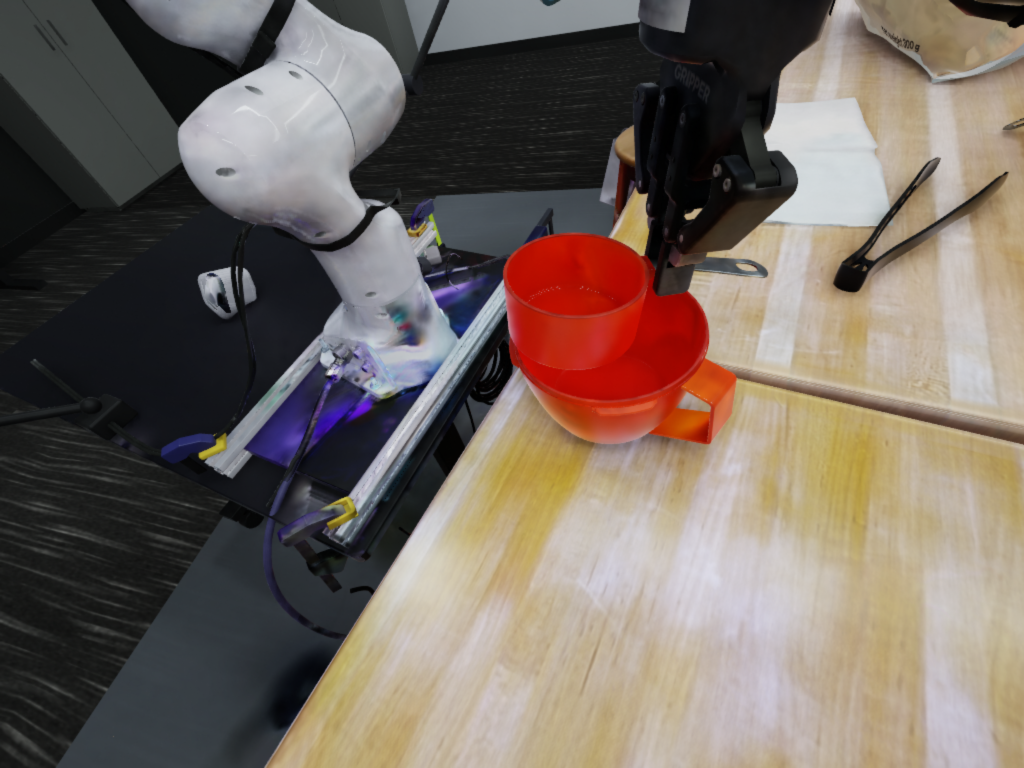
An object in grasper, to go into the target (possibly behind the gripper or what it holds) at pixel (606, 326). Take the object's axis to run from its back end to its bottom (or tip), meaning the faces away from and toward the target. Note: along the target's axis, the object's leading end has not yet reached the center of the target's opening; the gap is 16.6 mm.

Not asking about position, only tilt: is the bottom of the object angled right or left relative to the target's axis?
left
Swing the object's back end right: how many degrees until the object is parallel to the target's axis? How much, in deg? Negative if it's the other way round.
-7
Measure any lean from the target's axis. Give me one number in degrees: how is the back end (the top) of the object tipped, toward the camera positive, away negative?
-2°
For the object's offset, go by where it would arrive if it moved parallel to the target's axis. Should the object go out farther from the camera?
Yes
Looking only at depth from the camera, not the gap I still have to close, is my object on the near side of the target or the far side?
It's on the near side.
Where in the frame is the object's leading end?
[571, 325]
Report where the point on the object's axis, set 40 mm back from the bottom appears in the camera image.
[574, 276]
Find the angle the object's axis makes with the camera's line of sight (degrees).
49°
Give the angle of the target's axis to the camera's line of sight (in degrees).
46°
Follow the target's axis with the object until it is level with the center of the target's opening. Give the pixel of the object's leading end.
[573, 342]
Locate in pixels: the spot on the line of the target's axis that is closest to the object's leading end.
[606, 309]
